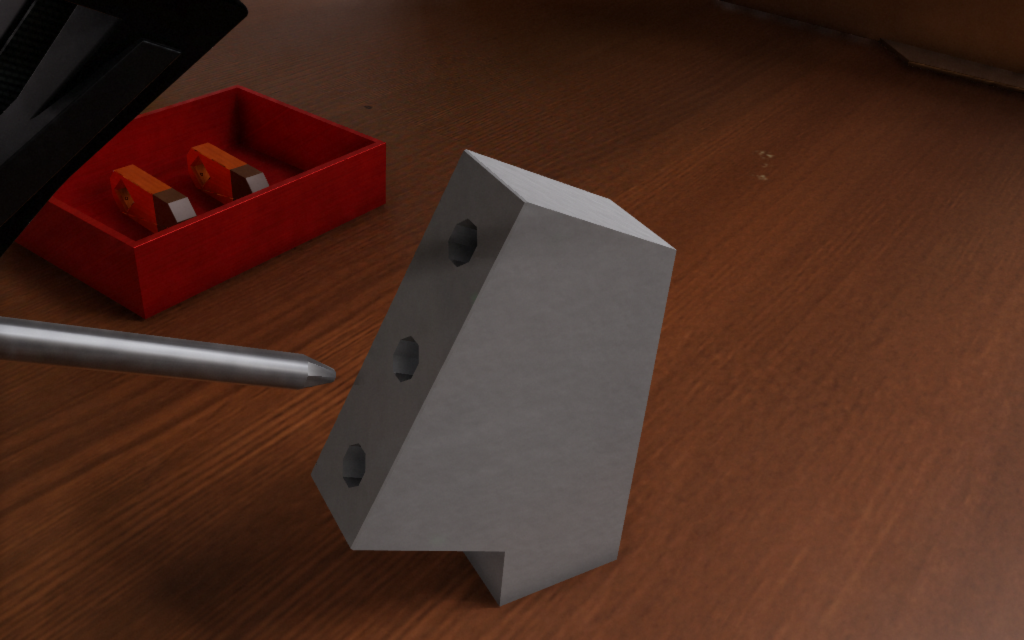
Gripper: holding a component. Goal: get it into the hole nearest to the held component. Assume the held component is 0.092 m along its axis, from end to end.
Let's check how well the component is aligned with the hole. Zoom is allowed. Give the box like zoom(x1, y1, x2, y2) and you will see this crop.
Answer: zoom(220, 250, 480, 510)
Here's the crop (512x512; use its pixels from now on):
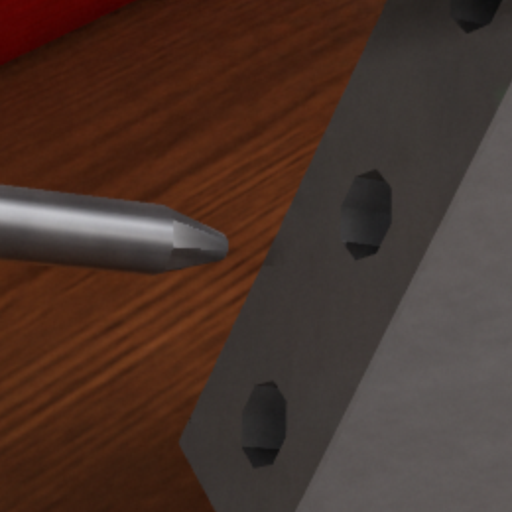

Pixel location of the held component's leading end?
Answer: [223, 248]

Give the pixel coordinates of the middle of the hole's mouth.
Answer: [365, 214]

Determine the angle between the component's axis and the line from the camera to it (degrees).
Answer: 60 degrees

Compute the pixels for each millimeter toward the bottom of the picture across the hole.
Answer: 9.7

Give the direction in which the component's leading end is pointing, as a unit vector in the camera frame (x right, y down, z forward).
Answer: [0.76, 0.13, 0.64]

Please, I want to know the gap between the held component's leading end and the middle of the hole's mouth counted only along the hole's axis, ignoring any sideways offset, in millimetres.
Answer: 12.7 mm

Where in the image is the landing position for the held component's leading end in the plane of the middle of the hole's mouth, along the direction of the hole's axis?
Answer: [329, 262]

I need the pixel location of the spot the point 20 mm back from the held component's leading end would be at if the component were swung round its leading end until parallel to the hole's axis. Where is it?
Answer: [38, 221]

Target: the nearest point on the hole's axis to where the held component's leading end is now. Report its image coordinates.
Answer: [259, 197]

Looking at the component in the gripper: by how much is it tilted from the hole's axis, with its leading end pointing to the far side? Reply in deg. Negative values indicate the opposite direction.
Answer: 0

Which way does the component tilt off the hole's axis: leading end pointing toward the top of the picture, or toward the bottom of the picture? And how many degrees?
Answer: Up, 1 degree

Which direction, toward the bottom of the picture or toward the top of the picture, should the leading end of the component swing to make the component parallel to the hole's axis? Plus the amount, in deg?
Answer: Down, 1 degree

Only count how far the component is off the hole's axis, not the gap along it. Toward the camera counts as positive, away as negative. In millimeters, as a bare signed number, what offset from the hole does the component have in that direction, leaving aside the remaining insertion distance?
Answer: -5.3
